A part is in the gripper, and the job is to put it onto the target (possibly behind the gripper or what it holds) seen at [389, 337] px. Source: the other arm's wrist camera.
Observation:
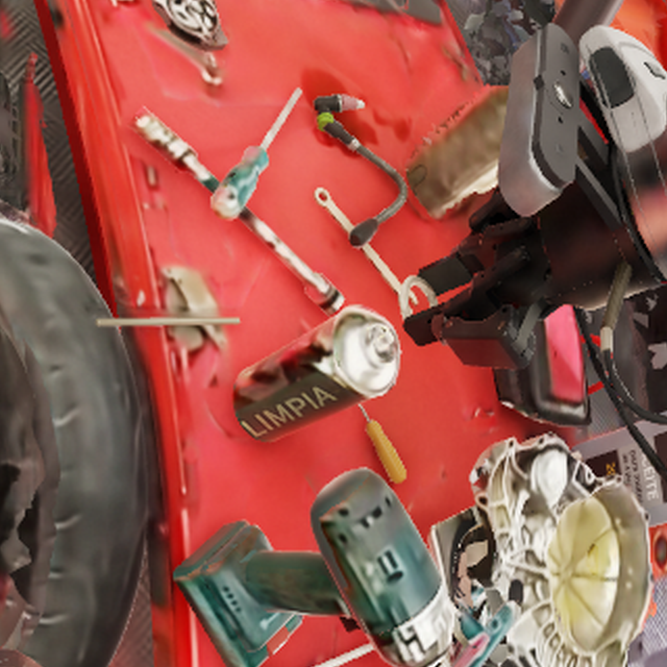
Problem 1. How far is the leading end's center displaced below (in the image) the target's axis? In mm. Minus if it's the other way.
-7.7

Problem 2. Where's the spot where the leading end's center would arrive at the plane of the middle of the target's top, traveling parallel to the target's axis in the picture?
[387, 325]

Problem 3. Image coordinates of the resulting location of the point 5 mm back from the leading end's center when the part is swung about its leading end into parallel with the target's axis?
[421, 305]

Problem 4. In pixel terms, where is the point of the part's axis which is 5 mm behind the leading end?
[422, 306]

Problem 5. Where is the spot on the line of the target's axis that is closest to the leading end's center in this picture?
[418, 321]

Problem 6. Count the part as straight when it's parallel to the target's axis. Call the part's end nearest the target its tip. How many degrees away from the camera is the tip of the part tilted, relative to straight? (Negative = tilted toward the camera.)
-5°

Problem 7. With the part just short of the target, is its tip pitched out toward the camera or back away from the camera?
Out toward the camera

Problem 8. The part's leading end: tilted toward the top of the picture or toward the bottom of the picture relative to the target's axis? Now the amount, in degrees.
7° up

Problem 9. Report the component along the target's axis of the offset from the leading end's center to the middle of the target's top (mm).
31.9

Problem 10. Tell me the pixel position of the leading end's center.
[417, 308]
